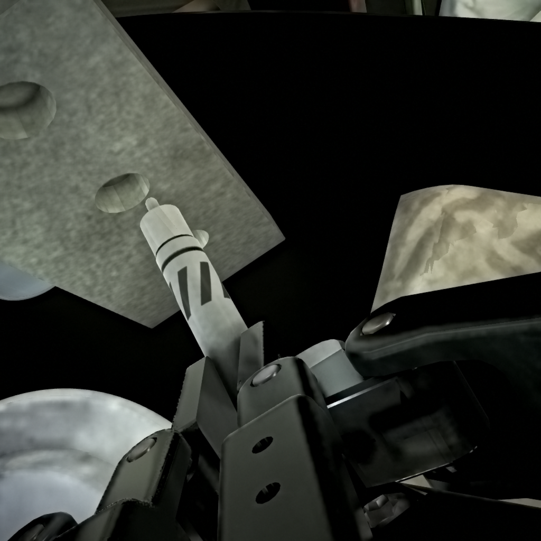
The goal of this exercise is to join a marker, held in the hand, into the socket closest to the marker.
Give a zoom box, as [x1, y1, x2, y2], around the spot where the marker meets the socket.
[20, 100, 240, 320]
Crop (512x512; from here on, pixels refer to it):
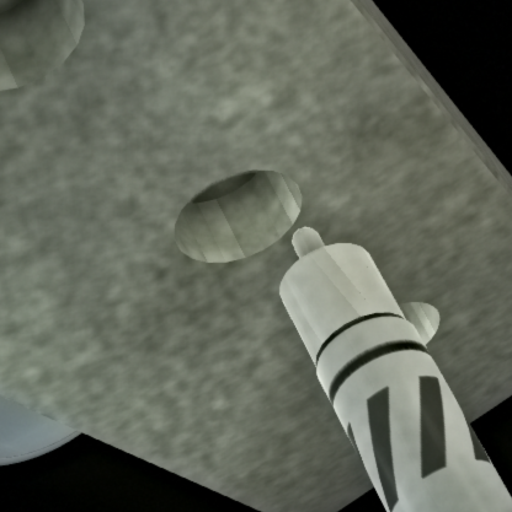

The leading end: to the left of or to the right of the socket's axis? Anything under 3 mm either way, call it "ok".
right

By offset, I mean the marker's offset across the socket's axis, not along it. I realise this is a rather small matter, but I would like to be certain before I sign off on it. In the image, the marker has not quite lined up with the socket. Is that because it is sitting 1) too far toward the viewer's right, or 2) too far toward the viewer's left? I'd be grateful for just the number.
1

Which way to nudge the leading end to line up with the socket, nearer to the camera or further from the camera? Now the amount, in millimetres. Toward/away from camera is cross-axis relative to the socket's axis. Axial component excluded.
further, 4.9 mm

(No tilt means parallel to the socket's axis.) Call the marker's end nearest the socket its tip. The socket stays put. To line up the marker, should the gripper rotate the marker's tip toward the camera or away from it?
Rotate the tip 2° toward the camera.
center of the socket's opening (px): (239, 217)
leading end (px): (301, 231)
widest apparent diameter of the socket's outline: 134 px
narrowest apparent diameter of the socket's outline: 82 px
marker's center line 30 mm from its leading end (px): (410, 433)
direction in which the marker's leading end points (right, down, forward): [-0.47, -0.76, 0.44]
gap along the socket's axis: 9.2 mm
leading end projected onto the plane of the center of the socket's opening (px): (270, 173)
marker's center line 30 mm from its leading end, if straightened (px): (411, 438)
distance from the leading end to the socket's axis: 7.5 mm
